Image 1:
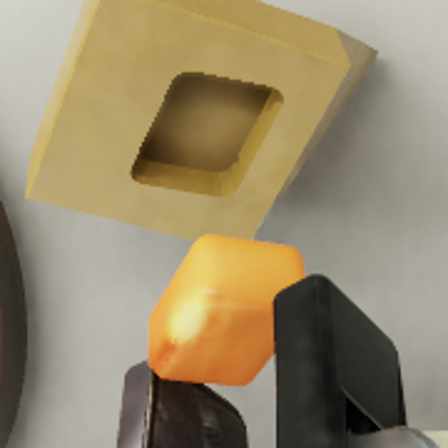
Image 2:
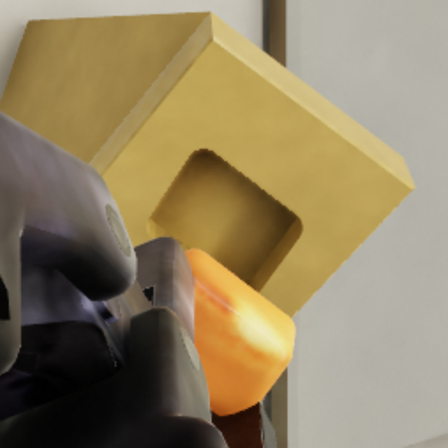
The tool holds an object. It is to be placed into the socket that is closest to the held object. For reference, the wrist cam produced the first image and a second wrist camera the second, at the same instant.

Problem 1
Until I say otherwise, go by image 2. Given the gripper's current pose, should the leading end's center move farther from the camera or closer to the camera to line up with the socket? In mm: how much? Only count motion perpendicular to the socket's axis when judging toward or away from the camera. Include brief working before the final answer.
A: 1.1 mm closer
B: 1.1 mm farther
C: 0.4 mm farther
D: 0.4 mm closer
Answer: Image 2: leading end at (218, 316), socket at (224, 226)
Image 1: leading end at (220, 279), socket at (205, 137)
Let g be the gap along the axis, d the offset away from image 2's camera, and s the offset to the right in image 2
s ≈ -2.0 mm
In image 2 it looks 13.4 mm out along the axis: 0.44 g + 0.9 d + 0.01 s = 13.4
In image 1 it looks 20.8 mm out along the axis: 0.58 g - 0.19 d - 0.79 s = 20.8
Solving: g = 32.8 mm, d = -1.1 mm
So: B

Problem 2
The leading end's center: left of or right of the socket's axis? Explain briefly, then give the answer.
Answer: Leading end at (218, 316), socket at (224, 226)
Gap along the axis ≈ 32.6 mm
Pushed straight in, it lands at (212, 221)
Its miss has a component of 11.7 px left
Scale that way ≈ 5.72 px/mm
Offset = 11.7 / 5.72 = 2.0 mm
So: Left

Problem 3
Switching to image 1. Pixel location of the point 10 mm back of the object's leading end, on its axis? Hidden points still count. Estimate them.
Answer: (227, 334)

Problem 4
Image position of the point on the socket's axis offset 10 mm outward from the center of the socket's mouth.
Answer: (210, 172)

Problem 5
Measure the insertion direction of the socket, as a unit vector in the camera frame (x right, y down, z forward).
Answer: [-0.01, -0.69, 0.72]

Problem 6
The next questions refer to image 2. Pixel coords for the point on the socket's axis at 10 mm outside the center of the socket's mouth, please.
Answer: (227, 253)

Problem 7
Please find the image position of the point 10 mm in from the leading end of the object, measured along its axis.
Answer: (215, 349)

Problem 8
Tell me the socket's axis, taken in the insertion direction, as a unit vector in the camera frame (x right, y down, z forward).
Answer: [0.03, -0.45, 0.89]

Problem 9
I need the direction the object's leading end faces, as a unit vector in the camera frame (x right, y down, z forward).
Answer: [0.11, -0.43, 0.90]

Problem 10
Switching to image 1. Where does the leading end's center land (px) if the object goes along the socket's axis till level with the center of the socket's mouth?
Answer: (203, 148)

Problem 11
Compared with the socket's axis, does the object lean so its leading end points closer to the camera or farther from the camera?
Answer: Closer

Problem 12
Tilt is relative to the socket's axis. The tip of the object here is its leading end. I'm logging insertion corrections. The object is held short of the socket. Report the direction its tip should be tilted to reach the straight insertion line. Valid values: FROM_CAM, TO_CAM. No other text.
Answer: FROM_CAM
